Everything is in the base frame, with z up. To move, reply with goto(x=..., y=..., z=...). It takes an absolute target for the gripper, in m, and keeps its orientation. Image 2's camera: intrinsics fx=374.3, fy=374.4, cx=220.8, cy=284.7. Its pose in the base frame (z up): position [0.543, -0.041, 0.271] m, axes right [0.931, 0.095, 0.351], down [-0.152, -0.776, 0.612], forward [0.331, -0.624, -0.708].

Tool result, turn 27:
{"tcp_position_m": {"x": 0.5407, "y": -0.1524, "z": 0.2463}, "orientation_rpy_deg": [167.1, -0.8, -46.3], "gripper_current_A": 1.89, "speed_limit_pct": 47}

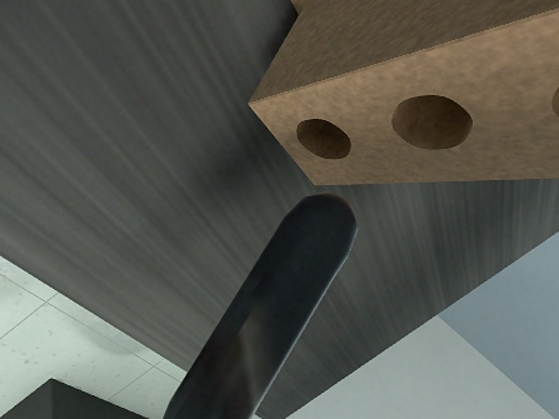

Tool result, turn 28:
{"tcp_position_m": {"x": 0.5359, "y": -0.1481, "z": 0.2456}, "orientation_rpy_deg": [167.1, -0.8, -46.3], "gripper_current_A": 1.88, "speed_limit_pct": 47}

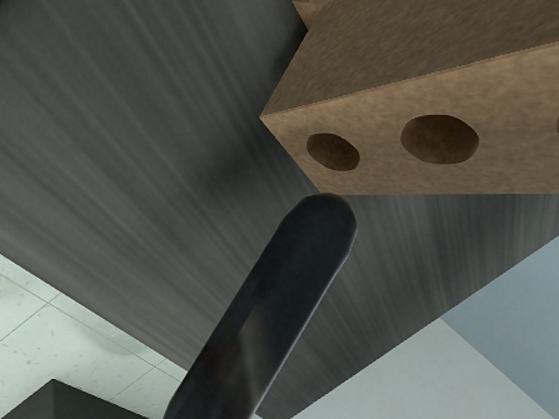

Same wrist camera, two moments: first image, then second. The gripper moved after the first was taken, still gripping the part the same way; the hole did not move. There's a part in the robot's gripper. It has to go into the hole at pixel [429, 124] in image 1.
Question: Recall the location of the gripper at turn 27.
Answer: {"x": 0.5407, "y": -0.1524, "z": 0.2463}
